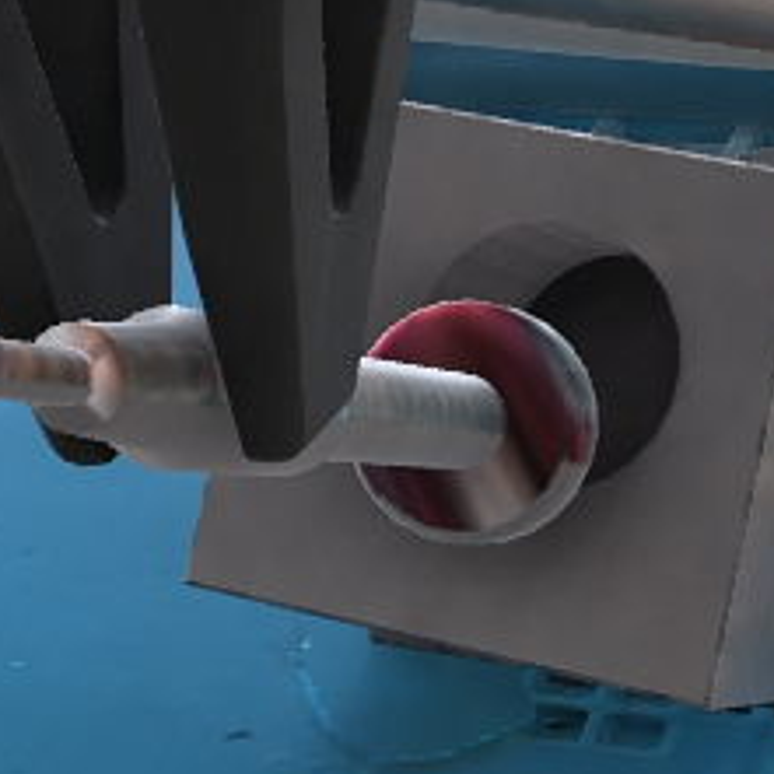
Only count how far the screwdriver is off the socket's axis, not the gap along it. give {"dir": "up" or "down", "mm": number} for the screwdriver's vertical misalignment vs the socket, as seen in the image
{"dir": "down", "mm": 5.9}
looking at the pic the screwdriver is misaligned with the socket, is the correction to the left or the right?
to the right
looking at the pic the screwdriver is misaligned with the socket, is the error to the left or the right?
to the left
